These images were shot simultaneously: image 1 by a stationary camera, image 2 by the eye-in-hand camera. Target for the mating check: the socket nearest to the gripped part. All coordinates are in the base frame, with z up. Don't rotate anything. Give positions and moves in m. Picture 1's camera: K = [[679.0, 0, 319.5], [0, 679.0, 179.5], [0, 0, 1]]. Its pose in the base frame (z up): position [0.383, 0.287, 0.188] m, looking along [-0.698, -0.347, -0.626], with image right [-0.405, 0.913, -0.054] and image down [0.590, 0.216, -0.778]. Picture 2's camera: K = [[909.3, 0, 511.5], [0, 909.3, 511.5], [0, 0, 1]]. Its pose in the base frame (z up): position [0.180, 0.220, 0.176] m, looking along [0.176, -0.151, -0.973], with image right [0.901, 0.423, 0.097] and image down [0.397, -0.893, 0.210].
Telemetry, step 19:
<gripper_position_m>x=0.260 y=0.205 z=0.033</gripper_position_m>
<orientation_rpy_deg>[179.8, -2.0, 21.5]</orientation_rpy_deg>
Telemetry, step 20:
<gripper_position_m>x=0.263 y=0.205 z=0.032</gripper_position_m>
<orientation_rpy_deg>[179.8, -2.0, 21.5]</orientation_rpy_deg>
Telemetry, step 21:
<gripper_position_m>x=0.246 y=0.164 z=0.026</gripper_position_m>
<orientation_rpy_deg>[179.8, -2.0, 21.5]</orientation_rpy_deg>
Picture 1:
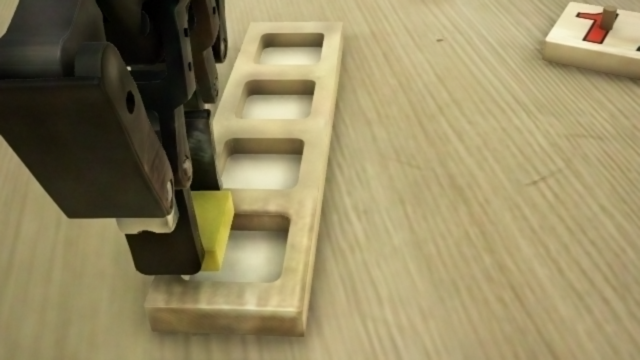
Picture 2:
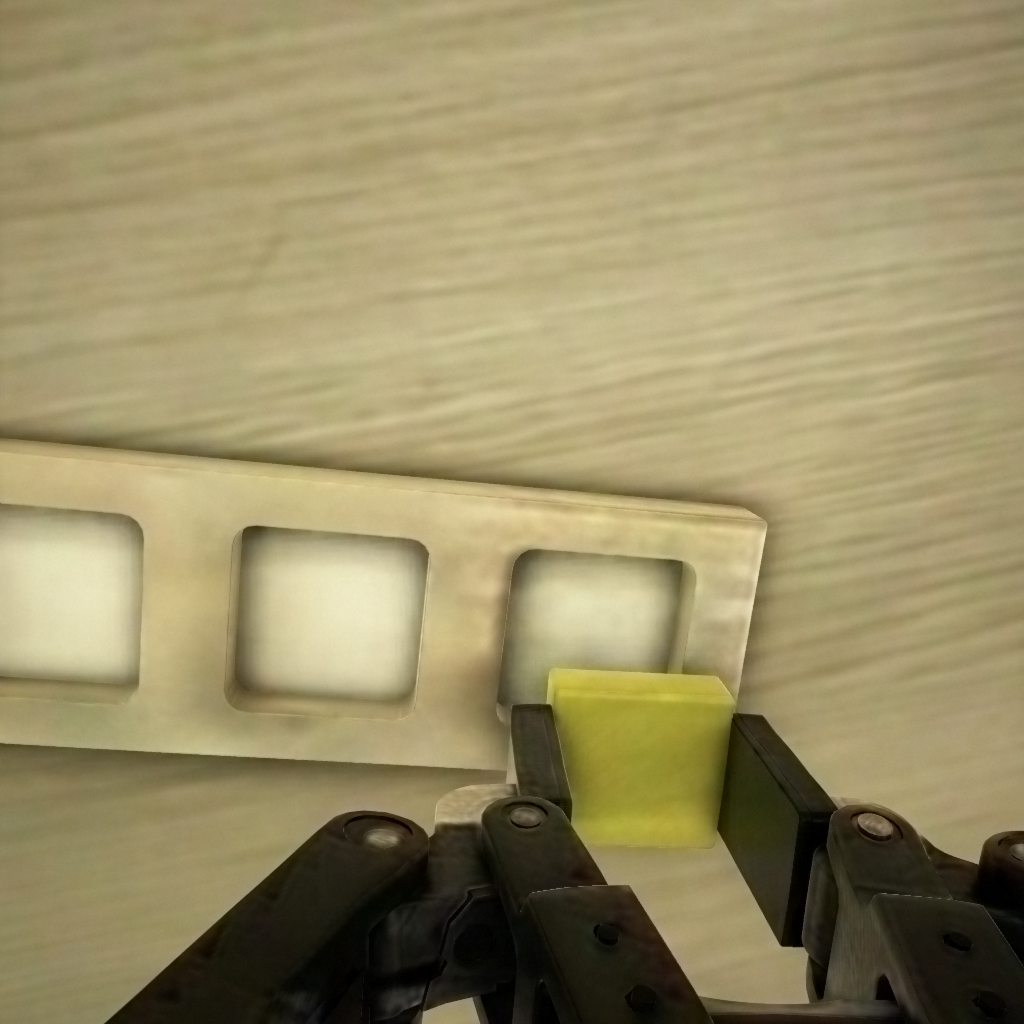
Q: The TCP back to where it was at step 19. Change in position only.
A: x=0.014 y=0.041 z=0.007

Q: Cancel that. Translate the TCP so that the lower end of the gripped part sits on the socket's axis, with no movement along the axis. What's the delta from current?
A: x=-0.011 y=0.013 z=0.000
